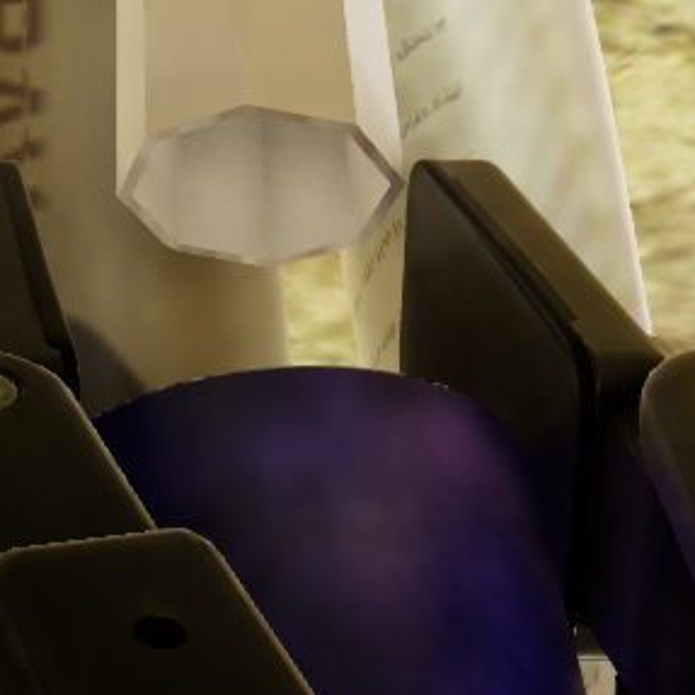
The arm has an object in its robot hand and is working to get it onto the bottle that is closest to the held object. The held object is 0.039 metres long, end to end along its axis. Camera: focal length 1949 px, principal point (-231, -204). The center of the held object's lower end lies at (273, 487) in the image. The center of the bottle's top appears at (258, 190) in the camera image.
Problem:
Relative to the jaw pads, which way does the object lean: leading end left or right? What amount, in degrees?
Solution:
1 degree right

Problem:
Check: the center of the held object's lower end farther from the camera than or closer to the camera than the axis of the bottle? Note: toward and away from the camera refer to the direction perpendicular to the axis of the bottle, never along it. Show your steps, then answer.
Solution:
Leading end at (273, 487), bottle at (258, 190)
Gap along the axis ≈ 28.6 mm
Pushed straight on, it lands at (253, 164)
Its miss has a component of 26.3 px closer to the camera
Scale that way ≈ 6.98 px/mm
Offset = 26.3 / 6.98 = 3.8 mm
=> Closer

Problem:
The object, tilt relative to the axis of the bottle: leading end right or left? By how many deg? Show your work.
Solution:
Leading end at (273, 487)
10 mm back along its center line: (298, 623)
If it were straight, that would be at (282, 623)
The difference has a component of 15.9 px right
At about 14.86 px/mm, that's 15.9 / 14.86 = 1.1 mm
Its back end leans asin(1.1 / 10) = 6° that way, so its leading end points left
=> 6 degrees left

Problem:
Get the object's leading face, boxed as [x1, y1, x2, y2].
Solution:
[32, 362, 522, 593]

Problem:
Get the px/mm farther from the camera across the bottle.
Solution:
6.9

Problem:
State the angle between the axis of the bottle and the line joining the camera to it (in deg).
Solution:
55
